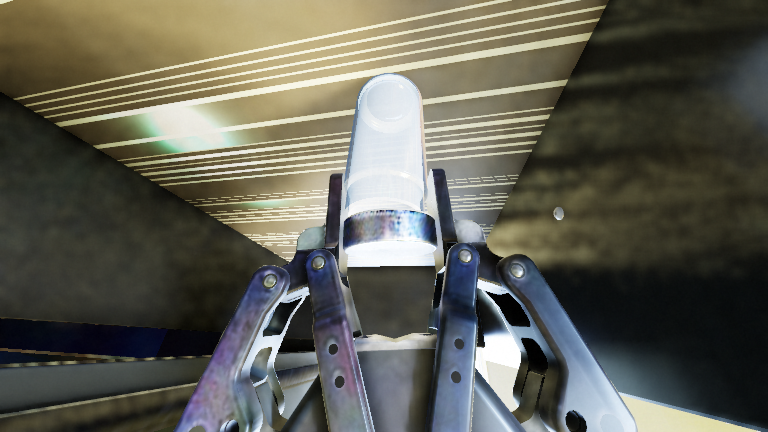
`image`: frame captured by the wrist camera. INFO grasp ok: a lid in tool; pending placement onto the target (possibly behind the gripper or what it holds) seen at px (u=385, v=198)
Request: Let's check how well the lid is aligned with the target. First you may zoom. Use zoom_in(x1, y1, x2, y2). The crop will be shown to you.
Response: zoom_in(330, 110, 520, 300)
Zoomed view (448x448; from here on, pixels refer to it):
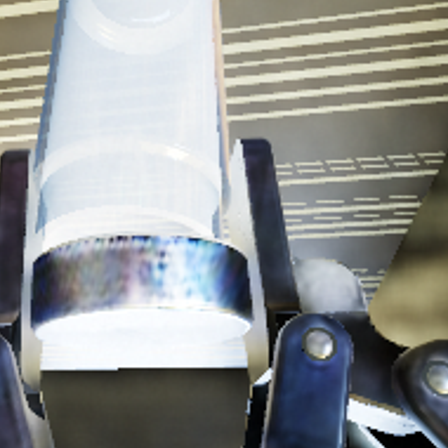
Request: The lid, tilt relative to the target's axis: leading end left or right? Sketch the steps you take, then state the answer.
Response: Leading end at (139, 268)
10 mm back along its center line: (141, 315)
If it were straight, that would be at (137, 313)
The difference has a component of 3.3 px right
At about 4.98 px/mm, that's 3.3 / 4.98 = 0.7 mm
Its back end leans asin(0.7 / 10) = 4° that way, so its leading end points left
So: left
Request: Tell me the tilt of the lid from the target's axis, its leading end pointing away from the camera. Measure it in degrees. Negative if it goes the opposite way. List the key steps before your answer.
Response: If it were straight, the lid would be seen about 63° from end-on
It's seen about 73° from end-on
Its back end leans 73 - 63 = 10° away from the camera, so its leading end points towards the camera
So: -10
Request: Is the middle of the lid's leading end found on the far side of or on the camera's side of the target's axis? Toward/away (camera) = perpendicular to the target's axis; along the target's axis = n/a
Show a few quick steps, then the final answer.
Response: Leading end at (139, 268), target at (130, 209)
Gap along the axis ≈ 12.7 mm
Pushed straight on, it lands at (141, 217)
Its miss has a component of 6.9 px away from the camera
Scale that way ≈ 2.5 px/mm
Offset = 6.9 / 2.5 = 2.8 mm
So: far side
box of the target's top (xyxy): [31, 147, 228, 255]
